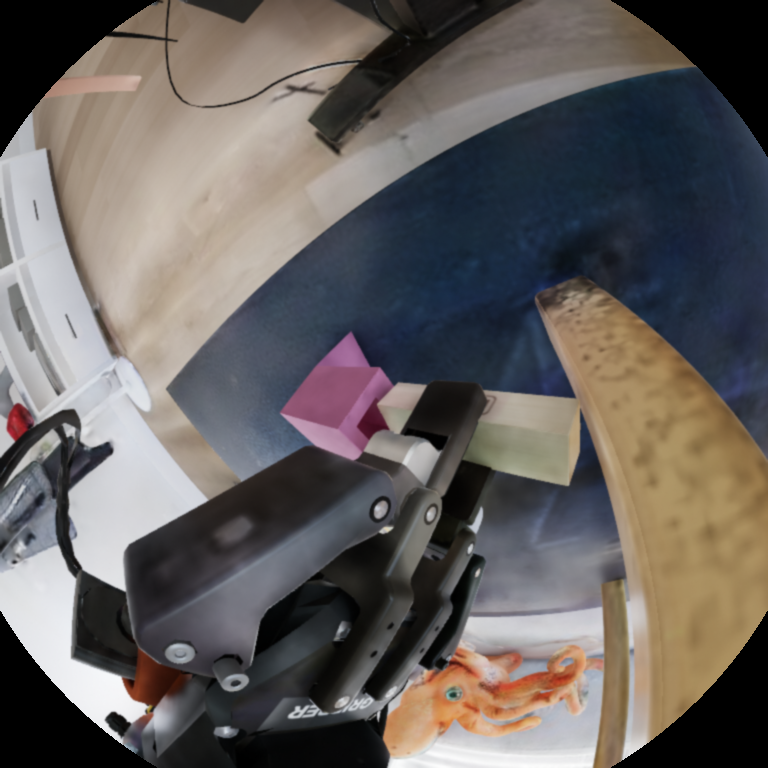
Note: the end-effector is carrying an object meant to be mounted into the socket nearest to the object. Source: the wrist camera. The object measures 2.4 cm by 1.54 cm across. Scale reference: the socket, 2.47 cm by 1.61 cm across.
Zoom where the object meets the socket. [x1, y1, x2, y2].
[290, 270, 590, 570]
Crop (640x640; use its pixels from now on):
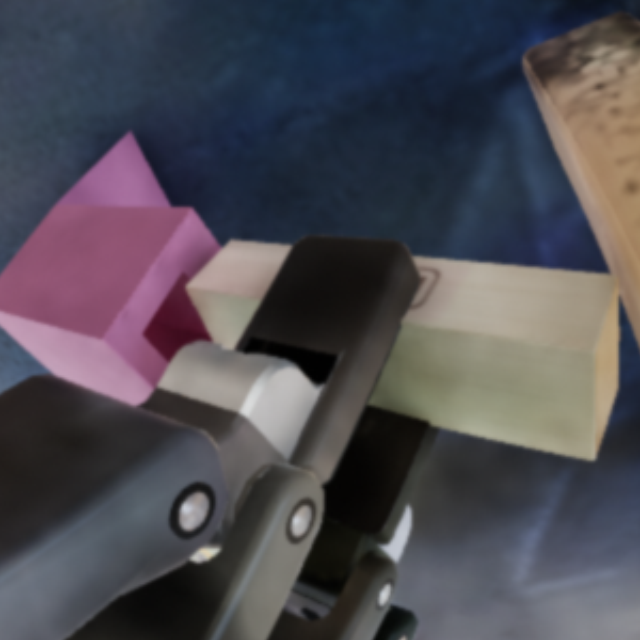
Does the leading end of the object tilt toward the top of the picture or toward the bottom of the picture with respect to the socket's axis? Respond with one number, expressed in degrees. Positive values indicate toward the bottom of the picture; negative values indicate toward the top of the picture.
-1
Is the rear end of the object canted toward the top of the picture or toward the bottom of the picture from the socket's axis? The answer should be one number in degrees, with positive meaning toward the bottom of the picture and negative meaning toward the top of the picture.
1
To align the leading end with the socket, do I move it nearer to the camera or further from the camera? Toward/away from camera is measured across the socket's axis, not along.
Nearer
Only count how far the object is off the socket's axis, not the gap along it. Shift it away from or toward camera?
Toward
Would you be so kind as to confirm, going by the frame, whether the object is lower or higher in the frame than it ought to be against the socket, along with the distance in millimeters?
Higher, 7.5 mm
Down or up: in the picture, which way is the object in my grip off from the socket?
up
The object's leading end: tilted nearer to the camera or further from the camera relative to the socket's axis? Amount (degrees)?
Further, 1°
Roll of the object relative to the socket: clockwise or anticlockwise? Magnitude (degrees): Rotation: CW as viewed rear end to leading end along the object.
Clockwise, 12°
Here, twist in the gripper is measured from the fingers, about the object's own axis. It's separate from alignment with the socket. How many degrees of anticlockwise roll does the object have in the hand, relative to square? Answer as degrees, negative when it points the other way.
-12
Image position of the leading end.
[230, 307]
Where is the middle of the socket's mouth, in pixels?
[194, 337]
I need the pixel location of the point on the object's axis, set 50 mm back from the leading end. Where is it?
[455, 347]
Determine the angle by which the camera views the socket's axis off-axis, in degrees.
46°
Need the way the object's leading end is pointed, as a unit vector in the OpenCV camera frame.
[-0.69, -0.07, 0.72]
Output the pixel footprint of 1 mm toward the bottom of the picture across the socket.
4.8
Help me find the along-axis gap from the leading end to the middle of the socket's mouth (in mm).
6.0 mm
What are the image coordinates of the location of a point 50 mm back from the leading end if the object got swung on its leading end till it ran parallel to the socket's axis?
[459, 341]
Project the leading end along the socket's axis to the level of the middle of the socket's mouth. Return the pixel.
[209, 304]
